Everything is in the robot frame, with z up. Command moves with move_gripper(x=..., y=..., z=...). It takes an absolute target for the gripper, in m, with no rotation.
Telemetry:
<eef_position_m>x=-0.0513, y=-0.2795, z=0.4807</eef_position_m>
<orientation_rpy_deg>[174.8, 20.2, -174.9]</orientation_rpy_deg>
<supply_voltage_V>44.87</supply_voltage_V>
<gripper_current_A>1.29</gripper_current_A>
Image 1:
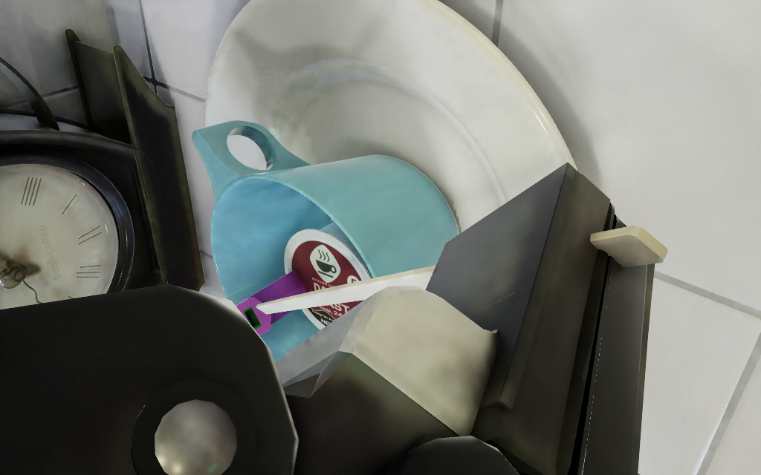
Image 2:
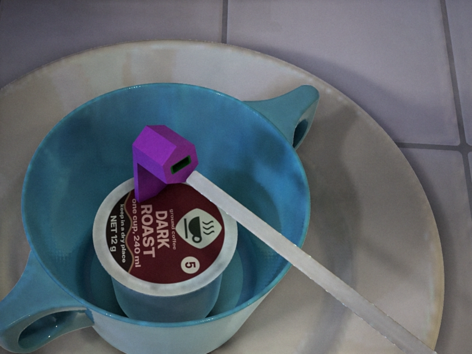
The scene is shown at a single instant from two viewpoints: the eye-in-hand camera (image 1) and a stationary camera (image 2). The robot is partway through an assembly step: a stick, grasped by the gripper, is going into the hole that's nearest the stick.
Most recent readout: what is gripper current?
1.29 A
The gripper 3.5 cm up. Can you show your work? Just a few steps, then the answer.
Now at x=-0.0513, y=-0.2795, z=0.4807
Move by x=0.0000, y=0.0000, z=0.0350
x: -0.0513 + 0.0000 = -0.0513
y: -0.2795 + 0.0000 = -0.2795
z: 0.4807 + 0.0350 = 0.5157
Answer: move_gripper(x=-0.0513, y=-0.2795, z=0.5157)
